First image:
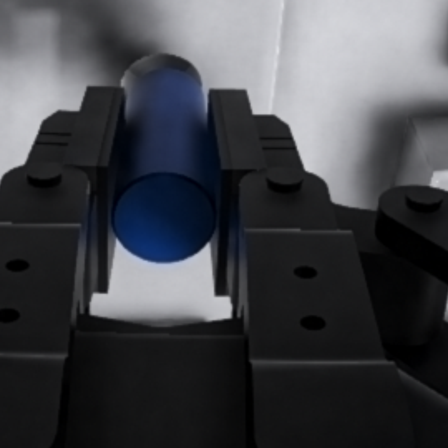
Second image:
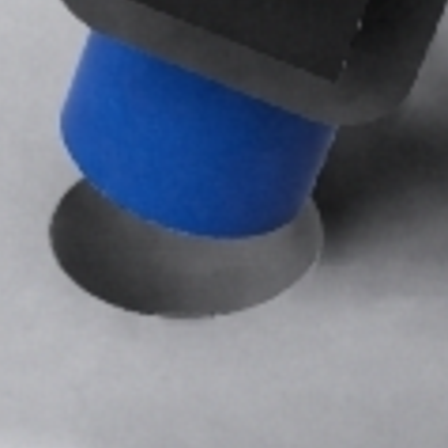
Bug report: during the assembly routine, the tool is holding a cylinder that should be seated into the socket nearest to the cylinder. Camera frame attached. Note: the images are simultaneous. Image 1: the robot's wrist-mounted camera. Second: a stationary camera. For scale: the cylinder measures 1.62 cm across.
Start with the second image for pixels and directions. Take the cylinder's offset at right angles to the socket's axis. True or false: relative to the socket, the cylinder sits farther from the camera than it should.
False

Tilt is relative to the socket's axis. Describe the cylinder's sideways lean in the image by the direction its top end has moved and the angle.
Right, 17°
